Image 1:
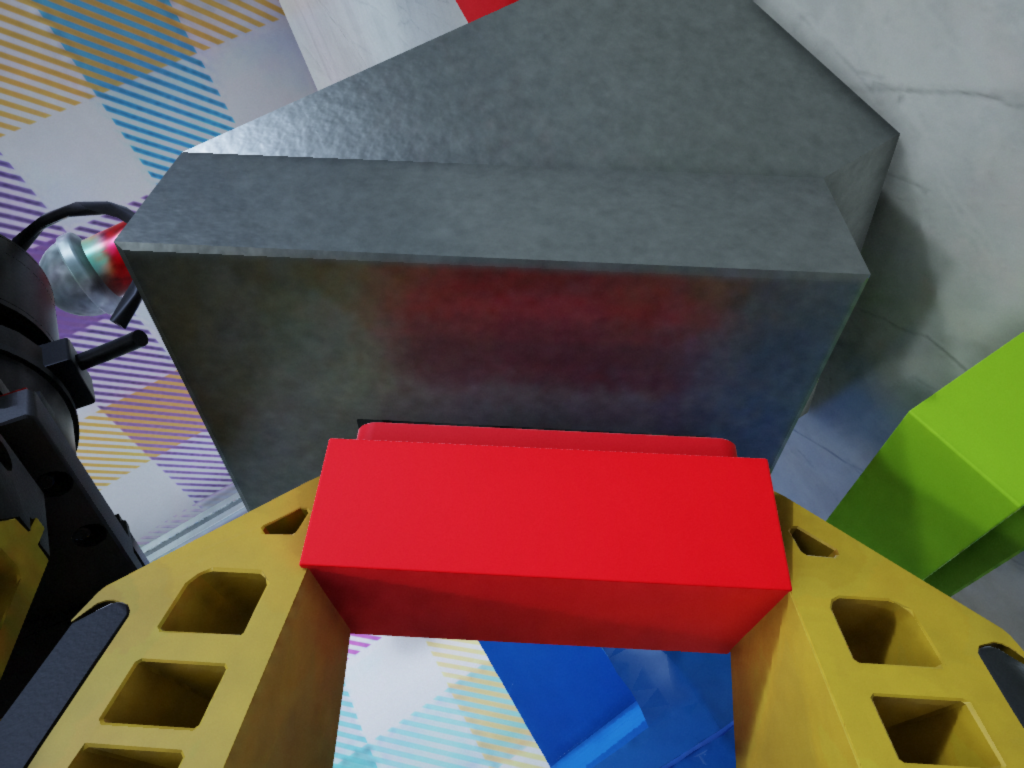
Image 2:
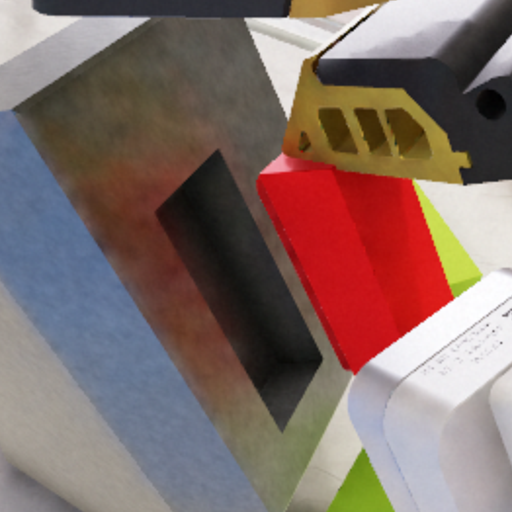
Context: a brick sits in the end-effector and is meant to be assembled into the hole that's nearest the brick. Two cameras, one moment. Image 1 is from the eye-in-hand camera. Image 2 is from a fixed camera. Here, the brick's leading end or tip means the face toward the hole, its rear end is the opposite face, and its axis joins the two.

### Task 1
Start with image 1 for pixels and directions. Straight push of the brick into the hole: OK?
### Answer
Not yet. Swing the brick's rear end 7° toward the viewer, pivoting on its leading end. Move the brick 2.8 mm to the left and 19.5 mm away from the viewer. Then push it straight in.
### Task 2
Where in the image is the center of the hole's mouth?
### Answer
x=527, y=478
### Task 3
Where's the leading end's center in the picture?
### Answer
x=543, y=470
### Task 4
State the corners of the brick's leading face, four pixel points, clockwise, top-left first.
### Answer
x=355, y=419, x=740, y=437, x=700, y=513, x=381, y=497
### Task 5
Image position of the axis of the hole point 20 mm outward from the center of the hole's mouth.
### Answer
x=523, y=569
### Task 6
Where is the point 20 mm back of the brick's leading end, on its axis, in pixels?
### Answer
x=539, y=587
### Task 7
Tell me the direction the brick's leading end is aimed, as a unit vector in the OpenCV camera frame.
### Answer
[0.05, -0.81, 0.58]
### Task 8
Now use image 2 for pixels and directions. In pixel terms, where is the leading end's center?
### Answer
x=325, y=258
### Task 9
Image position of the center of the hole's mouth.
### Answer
x=251, y=296
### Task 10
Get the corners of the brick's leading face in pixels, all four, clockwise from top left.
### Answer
x=251, y=181, x=304, y=132, x=383, y=319, x=345, y=375
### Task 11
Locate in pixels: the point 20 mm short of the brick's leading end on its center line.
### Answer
x=391, y=255
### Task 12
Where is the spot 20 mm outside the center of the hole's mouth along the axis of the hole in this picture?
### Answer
x=324, y=288
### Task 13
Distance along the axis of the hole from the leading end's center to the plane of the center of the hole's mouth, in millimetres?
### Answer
12.0 mm
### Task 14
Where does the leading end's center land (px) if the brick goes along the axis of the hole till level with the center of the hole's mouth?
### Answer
x=284, y=263
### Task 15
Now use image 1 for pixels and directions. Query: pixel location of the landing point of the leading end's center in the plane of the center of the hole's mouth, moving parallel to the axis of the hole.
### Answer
x=544, y=415
